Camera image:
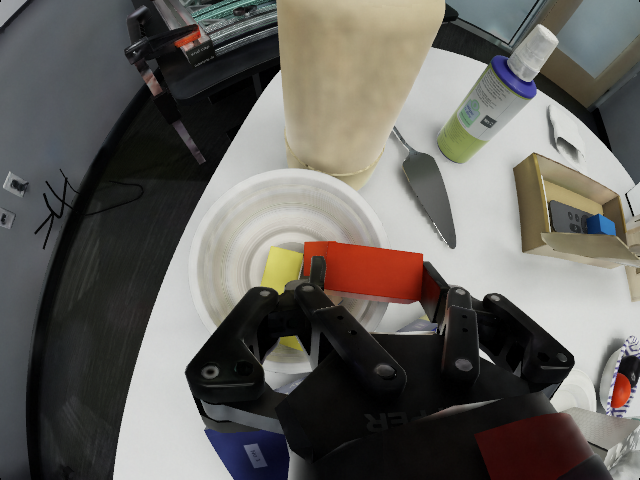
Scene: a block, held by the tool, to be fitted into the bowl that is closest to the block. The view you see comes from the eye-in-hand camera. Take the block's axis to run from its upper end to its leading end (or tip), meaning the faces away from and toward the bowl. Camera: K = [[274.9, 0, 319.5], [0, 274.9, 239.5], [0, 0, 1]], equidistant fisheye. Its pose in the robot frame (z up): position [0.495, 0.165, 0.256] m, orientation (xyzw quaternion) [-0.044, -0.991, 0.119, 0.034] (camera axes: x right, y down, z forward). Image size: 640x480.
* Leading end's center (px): (368,278)
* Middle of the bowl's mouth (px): (289,265)
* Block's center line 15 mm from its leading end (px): (372,274)
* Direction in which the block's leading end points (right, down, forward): [0.04, 0.33, 0.94]
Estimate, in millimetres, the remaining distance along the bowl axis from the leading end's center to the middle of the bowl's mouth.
Hard to tell when looking along the axis: roughly 0 to 20 mm. A side view would settle it.
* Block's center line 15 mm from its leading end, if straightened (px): (374,276)
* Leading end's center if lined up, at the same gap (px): (288,261)
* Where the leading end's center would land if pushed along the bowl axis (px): (364,281)
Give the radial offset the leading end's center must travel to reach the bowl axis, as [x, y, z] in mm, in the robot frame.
[52.8, -16.5, 0.0]
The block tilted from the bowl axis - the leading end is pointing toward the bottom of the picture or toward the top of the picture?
Down
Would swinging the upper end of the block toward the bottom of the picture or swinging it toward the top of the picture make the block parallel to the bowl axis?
Down
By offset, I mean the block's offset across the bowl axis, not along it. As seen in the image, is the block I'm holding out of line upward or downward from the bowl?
downward
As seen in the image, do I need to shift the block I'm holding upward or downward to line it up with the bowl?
upward
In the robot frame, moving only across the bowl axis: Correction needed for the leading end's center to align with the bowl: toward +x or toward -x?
+x
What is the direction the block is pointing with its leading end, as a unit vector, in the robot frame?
[-0.08, 0.10, -0.99]
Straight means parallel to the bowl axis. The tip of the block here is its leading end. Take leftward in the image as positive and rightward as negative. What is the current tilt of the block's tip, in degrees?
-5.4°
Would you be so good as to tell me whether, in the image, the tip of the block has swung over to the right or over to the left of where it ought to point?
It has swung 5.4° over to the right.
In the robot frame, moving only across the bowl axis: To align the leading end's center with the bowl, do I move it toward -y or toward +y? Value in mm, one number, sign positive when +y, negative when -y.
-16.5
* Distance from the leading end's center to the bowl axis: 55.3 mm
